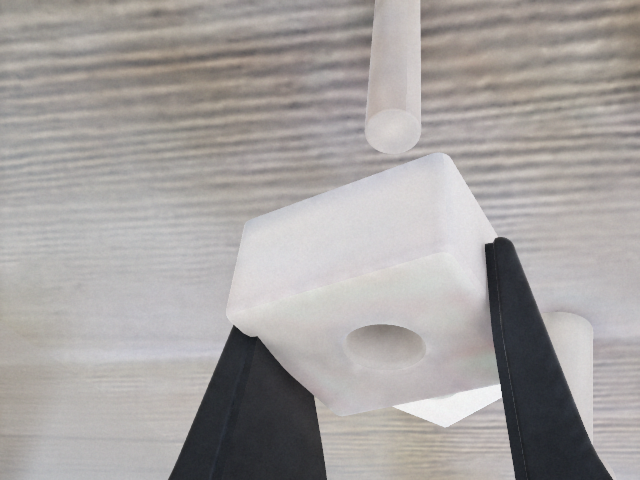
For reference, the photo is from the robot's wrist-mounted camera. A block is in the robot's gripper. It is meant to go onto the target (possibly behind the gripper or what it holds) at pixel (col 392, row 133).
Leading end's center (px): (386, 253)
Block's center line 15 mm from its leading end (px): (384, 344)
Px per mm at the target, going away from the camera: 5.2
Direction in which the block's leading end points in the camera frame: [0.08, -0.75, 0.66]
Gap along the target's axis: 20 mm
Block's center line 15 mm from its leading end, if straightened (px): (382, 343)
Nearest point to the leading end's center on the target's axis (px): (389, 226)
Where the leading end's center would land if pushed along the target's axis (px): (390, 160)

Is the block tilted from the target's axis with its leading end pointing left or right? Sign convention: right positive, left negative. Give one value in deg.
-1

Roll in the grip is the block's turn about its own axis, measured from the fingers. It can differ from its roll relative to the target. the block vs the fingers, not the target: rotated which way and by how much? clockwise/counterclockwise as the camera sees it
counterclockwise, 9°

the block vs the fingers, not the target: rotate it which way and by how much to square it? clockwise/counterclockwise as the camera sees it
clockwise, 9°

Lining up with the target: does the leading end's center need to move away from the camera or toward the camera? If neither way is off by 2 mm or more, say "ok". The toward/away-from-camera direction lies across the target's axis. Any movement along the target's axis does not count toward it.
Toward

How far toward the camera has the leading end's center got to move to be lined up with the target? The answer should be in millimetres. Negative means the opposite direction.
5

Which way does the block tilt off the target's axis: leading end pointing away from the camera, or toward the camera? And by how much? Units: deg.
Toward, 1 degree

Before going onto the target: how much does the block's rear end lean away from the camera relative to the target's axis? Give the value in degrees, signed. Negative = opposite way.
1
